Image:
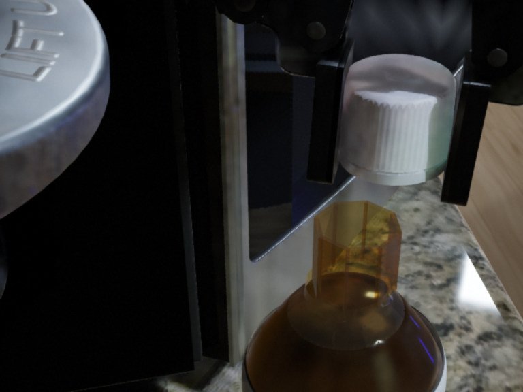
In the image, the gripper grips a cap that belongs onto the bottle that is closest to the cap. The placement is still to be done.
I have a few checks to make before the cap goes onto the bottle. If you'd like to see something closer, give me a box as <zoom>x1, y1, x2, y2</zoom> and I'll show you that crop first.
<zoom>220, 10, 510, 300</zoom>
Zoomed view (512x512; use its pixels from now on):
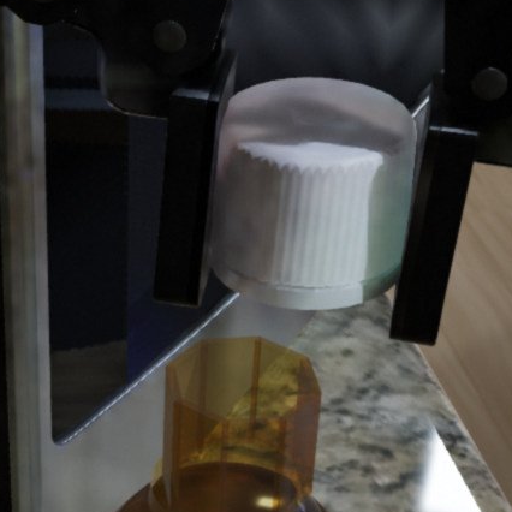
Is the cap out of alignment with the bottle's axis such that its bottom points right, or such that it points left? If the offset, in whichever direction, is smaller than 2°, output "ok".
ok
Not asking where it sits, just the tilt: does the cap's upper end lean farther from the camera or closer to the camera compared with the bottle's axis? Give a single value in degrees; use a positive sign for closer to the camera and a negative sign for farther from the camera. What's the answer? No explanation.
-1
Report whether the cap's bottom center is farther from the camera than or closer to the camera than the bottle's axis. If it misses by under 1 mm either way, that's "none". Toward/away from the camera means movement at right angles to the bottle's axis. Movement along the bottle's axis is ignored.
Farther
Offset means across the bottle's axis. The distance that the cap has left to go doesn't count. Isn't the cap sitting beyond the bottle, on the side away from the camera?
Yes
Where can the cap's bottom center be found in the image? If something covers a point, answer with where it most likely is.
[305, 259]
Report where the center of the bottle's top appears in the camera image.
[242, 378]
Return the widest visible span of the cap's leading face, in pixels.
194
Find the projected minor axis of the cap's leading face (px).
98
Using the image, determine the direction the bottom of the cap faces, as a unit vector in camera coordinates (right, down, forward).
[0.03, 0.84, 0.54]
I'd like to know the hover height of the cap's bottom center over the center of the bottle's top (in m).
0.0214
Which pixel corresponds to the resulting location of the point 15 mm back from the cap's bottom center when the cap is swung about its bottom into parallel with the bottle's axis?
[312, 174]
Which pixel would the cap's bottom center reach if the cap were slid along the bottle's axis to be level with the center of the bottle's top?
[297, 370]
